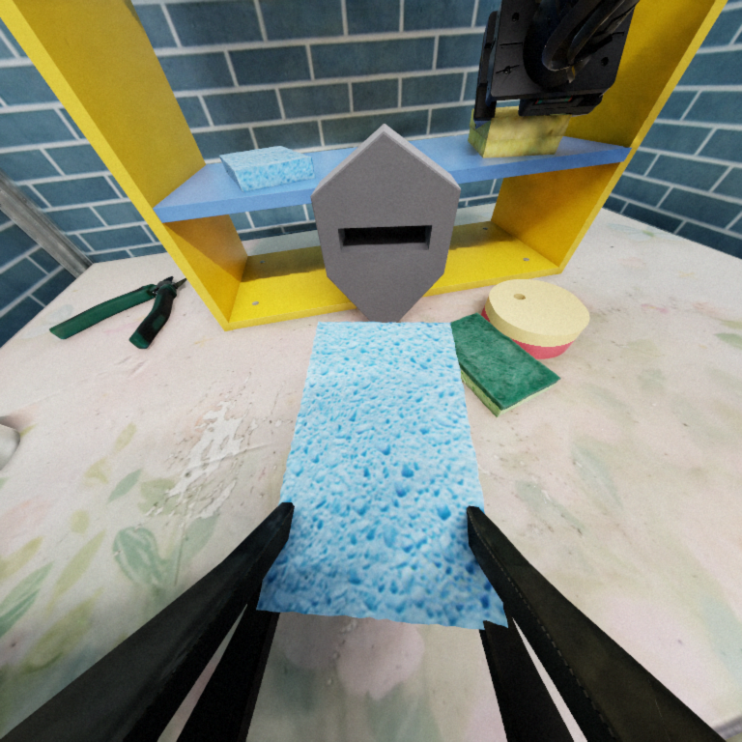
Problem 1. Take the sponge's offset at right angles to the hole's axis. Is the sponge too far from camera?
Yes
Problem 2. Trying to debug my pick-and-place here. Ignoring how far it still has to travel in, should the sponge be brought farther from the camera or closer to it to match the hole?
Closer
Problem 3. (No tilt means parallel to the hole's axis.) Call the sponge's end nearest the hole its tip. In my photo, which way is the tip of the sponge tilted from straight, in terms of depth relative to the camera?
Toward the camera
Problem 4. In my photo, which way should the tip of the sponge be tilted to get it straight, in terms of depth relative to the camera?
Away from the camera
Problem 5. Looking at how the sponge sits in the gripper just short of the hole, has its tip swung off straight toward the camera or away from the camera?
Its tip has swung 7° toward the camera.
